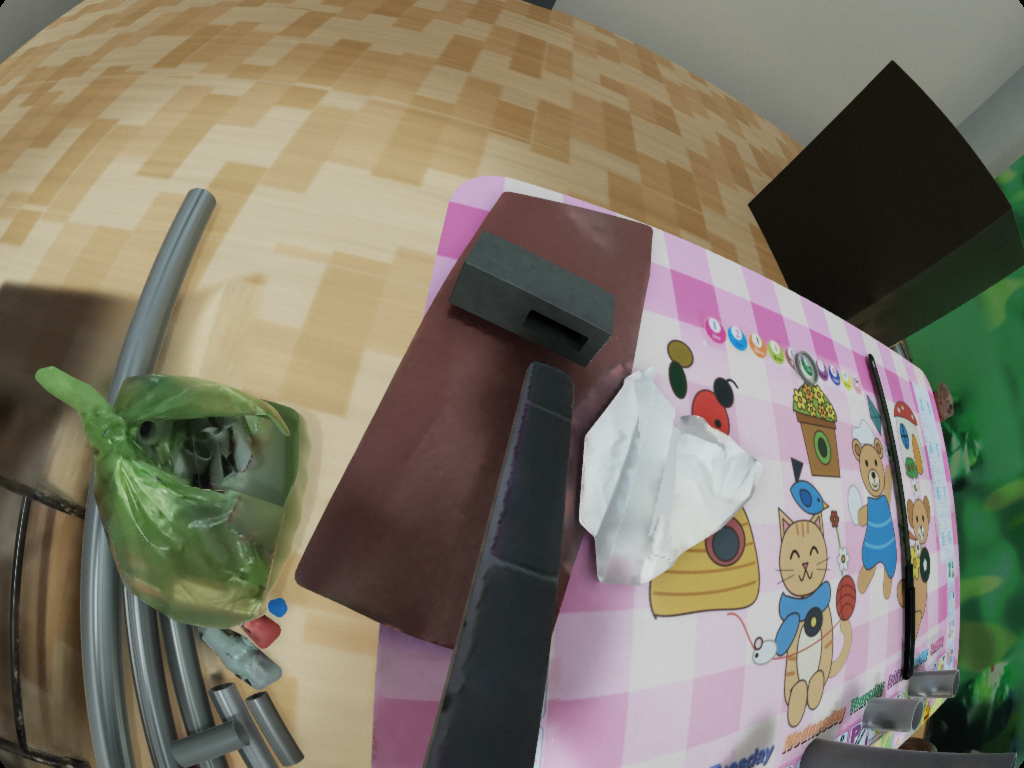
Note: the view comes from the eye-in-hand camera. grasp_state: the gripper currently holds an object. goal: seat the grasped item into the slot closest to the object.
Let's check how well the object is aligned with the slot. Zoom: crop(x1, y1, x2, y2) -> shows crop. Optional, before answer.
crop(460, 230, 720, 490)
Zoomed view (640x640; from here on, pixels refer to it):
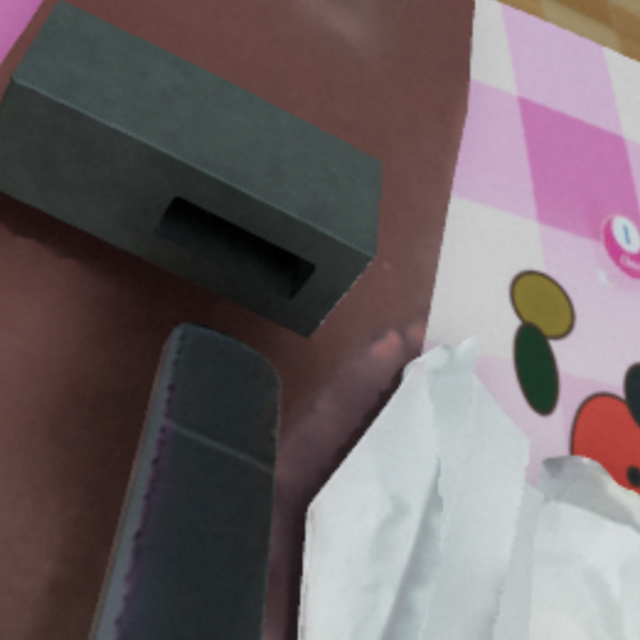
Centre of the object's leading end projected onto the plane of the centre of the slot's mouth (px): [231, 326]
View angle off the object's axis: 29°
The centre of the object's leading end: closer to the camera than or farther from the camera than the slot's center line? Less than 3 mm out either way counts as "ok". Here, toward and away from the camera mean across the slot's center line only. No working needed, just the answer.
Farther
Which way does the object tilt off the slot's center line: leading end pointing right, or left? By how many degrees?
2° left
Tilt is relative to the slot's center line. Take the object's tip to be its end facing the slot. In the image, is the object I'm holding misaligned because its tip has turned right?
No
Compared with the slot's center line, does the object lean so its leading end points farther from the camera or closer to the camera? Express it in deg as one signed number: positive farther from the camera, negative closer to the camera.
+15
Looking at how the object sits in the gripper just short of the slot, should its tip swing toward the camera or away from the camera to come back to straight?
Its tip should swing 15° toward the camera.
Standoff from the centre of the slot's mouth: 4.0 mm
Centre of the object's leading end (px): [227, 343]
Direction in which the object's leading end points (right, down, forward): [0.15, -0.51, 0.85]
